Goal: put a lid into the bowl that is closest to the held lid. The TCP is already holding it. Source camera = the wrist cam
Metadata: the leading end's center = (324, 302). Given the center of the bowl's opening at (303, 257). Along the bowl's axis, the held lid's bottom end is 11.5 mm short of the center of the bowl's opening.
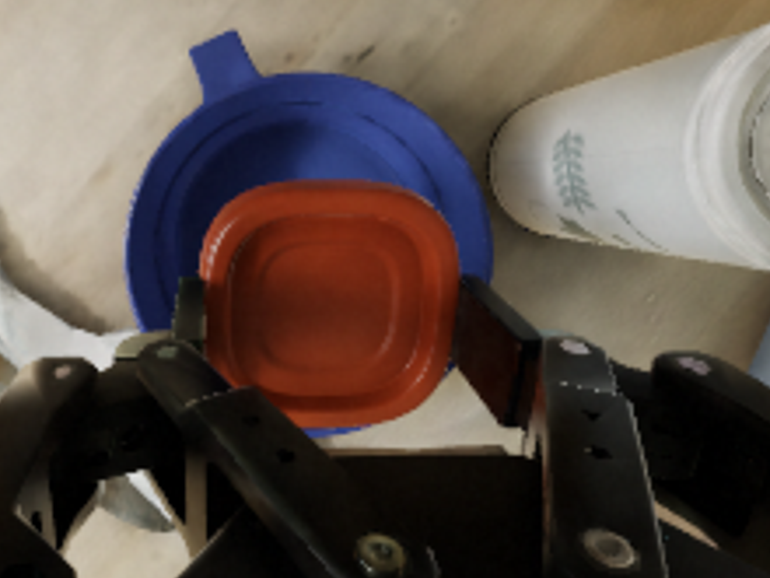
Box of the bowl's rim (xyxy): [130, 81, 484, 429]
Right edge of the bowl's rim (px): (486, 259)
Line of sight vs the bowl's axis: 7°
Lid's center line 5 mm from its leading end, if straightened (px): (325, 306)
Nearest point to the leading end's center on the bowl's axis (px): (305, 262)
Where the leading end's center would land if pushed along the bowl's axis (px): (320, 295)

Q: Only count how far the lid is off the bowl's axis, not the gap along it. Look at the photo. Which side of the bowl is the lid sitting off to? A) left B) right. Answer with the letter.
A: B

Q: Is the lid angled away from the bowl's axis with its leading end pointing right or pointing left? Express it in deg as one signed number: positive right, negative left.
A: -6

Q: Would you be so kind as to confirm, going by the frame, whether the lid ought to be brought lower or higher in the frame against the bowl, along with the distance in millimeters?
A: Higher, 11 mm

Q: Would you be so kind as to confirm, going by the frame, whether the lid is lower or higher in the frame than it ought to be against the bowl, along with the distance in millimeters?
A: Lower, 11 mm
